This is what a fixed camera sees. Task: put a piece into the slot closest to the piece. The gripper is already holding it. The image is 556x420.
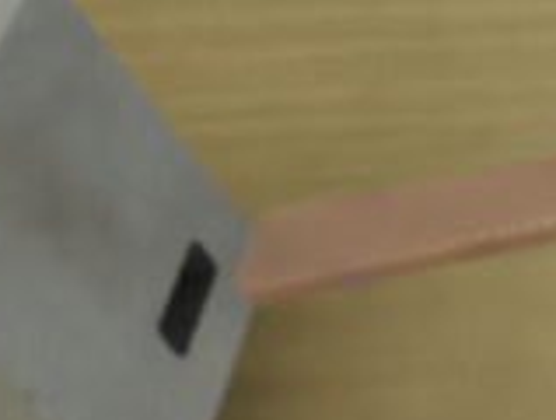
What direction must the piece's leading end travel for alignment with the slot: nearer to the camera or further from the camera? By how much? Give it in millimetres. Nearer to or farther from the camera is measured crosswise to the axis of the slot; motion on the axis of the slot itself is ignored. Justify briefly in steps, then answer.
Leading end at (247, 259), slot at (188, 298)
Gap along the axis ≈ 14.7 mm
Pushed straight in, it lands at (139, 280)
Its miss has a component of 44.8 px nearer to the camera
Scale that way ≈ 5.29 px/mm
Offset = 44.8 / 5.29 = 8.5 mm
=> Further, 8.5 mm
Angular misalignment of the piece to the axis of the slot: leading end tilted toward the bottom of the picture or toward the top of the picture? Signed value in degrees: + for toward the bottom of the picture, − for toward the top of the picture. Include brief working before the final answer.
Leading end at (247, 259)
30 mm back along its center line: (504, 208)
If it were straight, that would be at (505, 210)
The difference has a component of 1.4 px toward the top of the picture
At about 10.51 px/mm, that's 1.4 / 10.51 = 0.1 mm
Its tail end leans asin(0.1 / 30) = 0° that way
=> 0
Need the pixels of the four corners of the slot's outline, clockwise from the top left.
(193, 235), (219, 267), (183, 362), (156, 330)
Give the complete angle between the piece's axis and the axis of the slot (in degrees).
0 degrees
